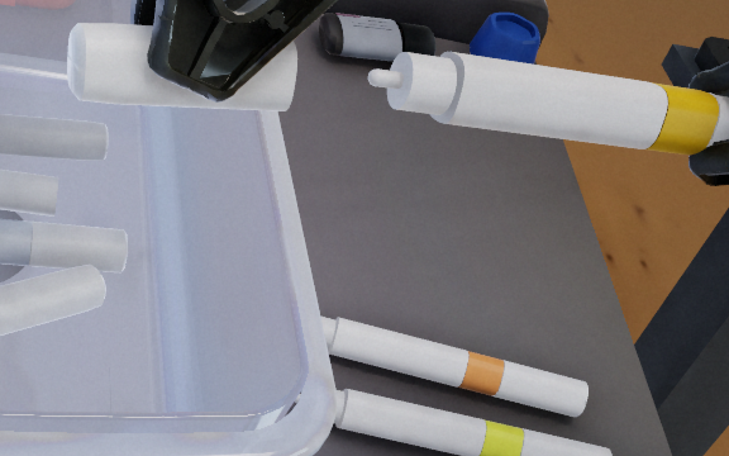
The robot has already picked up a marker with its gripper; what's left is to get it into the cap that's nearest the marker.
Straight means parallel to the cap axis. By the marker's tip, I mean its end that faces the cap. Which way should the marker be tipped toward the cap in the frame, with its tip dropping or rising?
dropping
